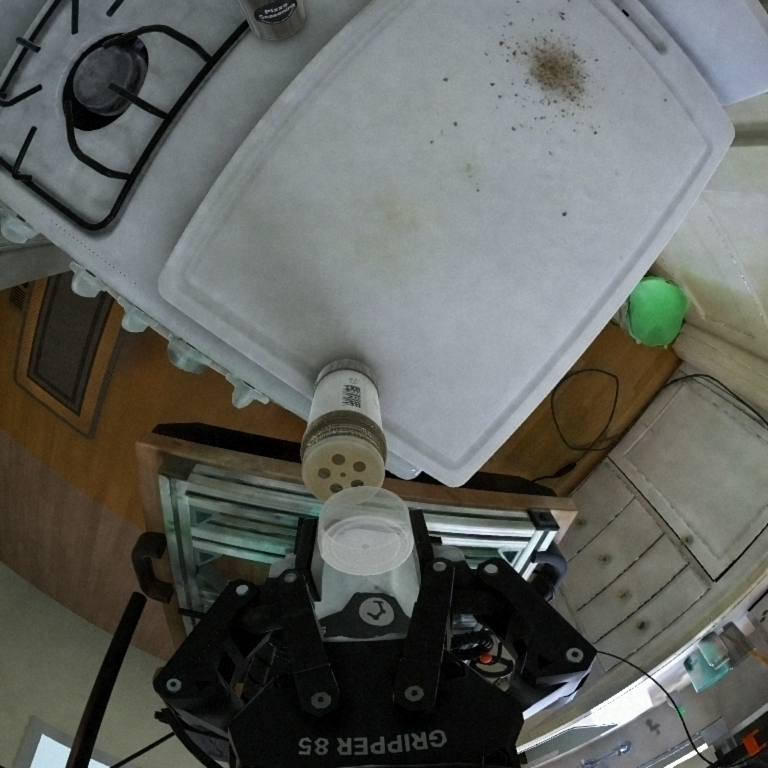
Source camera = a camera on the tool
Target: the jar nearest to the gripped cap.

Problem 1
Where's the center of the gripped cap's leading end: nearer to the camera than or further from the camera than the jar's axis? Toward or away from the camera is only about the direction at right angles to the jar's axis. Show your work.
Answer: Leading end at (364, 520), jar at (343, 475)
Gap along the axis ≈ 8.0 mm
Pushed straight on, it lands at (363, 509)
Its miss has a component of 34.8 px further from the camera
Scale that way ≈ 1.61 px/mm
Offset = 34.8 / 1.61 = 21.6 mm
=> Further
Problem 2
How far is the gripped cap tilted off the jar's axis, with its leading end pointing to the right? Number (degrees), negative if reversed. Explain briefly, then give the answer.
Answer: Leading end at (364, 520)
10 mm back along its center line: (365, 535)
If it were straight, that would be at (365, 534)
The difference has a component of 0.2 px to the left
At about 2.16 px/mm, that's 0.2 / 2.16 = 0.1 mm
Its rear end leans asin(0.1 / 10) = 1° that way, so its leading end points to the right
=> 1
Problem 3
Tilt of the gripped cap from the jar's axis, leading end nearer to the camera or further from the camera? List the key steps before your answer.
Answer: Leading end at (364, 520)
10 mm back along its center line: (365, 535)
If it were straight, that would be at (365, 534)
The difference has a component of 0.7 px further from the camera
At about 1.51 px/mm, that's 0.7 / 1.51 = 0.5 mm
Its rear end leans asin(0.5 / 10) = 3° that way, so its leading end points nearer to the camera
=> Nearer
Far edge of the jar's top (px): (344, 507)
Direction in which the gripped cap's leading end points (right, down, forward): [-0.07, -0.42, 0.90]
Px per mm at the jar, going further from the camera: 1.7
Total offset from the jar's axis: 23.7 mm
